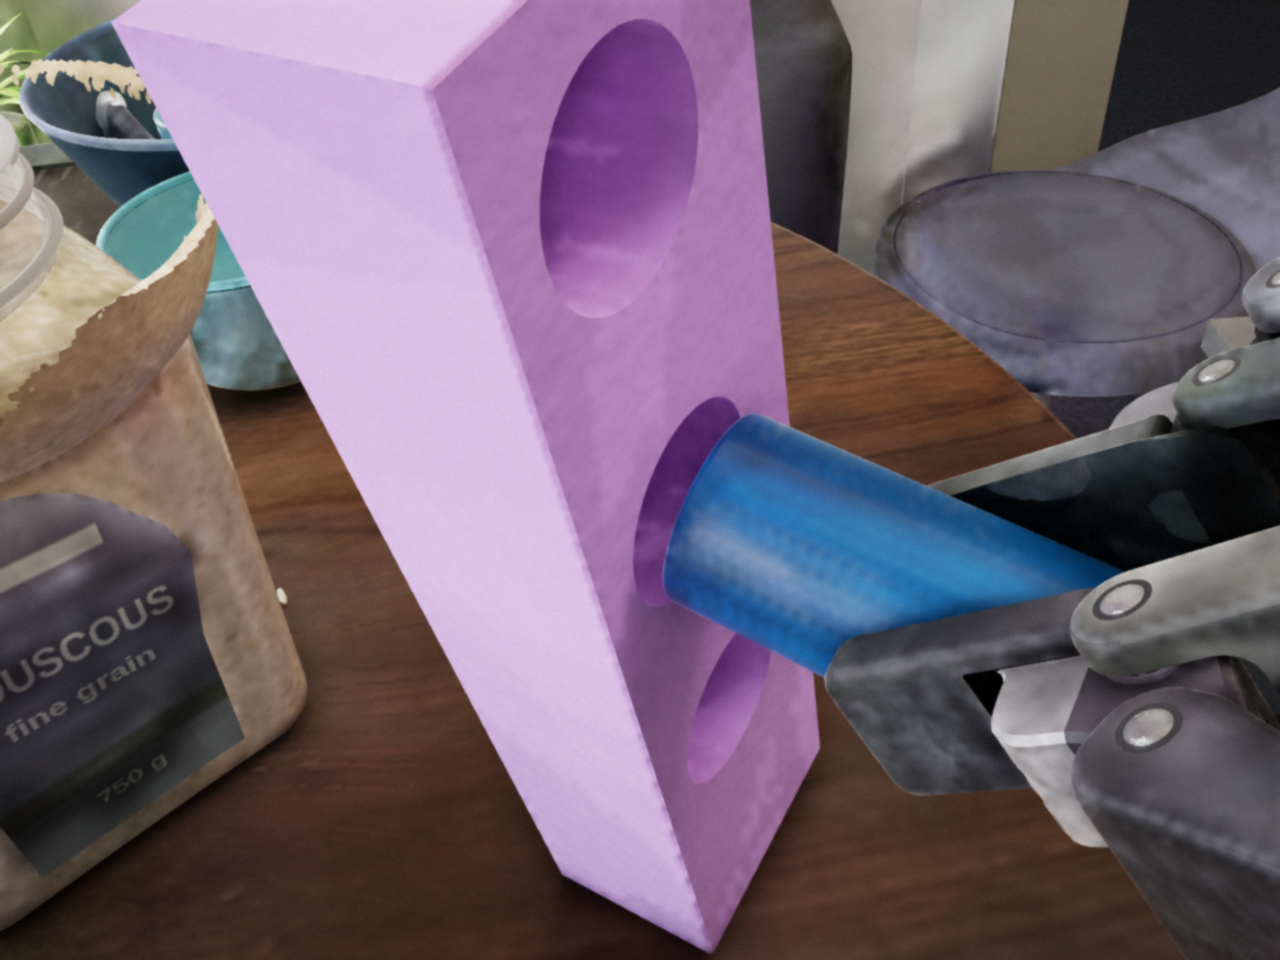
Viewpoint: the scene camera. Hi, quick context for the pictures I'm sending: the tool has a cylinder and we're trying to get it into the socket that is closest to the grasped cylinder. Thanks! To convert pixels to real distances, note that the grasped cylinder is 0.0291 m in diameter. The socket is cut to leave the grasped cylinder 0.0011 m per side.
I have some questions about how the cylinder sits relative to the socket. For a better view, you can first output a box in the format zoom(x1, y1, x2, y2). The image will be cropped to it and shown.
zoom(480, 100, 1040, 660)
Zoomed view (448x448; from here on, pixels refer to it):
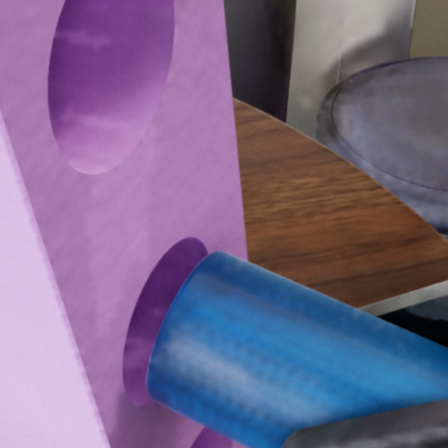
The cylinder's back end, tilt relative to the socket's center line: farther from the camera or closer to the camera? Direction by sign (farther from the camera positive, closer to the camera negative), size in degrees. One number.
7
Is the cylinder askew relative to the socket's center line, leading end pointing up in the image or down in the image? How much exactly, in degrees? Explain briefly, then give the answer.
Leading end at (185, 324)
30 mm back along its center line: (343, 398)
If it were straight, that would be at (346, 381)
The difference has a component of 17.1 px down in the image
At about 6.08 px/mm, that's 17.1 / 6.08 = 2.8 mm
Its back end leans asin(2.8 / 30) = 5° that way, so its leading end points up in the image
Answer: Up, 5 deg
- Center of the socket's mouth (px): (169, 322)
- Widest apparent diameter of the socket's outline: 177 px
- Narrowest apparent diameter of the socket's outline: 69 px
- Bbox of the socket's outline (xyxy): [122, 237, 210, 405]
